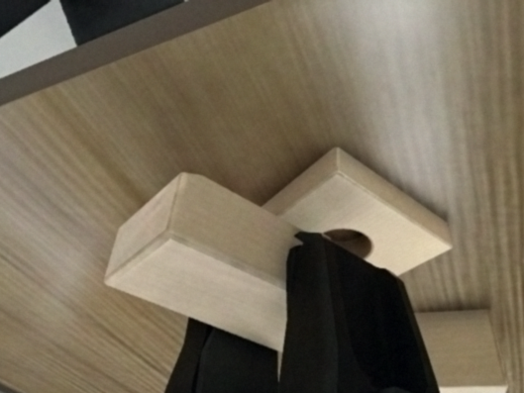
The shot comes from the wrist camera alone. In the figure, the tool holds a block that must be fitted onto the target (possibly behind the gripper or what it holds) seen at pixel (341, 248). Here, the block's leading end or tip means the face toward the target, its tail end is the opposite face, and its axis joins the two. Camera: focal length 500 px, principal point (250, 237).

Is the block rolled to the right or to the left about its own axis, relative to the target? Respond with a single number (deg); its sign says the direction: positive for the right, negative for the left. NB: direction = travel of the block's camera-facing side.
1
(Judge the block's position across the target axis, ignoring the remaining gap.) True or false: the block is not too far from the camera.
True
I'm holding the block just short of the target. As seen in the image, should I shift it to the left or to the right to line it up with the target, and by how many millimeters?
To the right, 21.3 mm
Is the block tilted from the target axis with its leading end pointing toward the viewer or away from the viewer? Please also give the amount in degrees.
Toward, 5°
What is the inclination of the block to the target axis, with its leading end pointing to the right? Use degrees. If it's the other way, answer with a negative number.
1
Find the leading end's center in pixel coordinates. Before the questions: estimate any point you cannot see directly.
(260, 251)
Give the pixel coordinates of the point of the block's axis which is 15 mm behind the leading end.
(254, 308)
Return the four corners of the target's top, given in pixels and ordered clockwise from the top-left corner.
(234, 248), (336, 169), (456, 248), (345, 304)
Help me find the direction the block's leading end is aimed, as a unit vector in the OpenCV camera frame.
[0.10, -0.84, 0.54]
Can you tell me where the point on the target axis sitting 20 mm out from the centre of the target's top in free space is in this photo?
(343, 307)
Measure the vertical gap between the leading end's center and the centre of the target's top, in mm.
19.0 mm
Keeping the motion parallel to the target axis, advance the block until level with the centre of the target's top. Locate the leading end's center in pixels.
(266, 193)
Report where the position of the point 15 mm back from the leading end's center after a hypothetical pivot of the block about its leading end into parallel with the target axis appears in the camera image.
(255, 305)
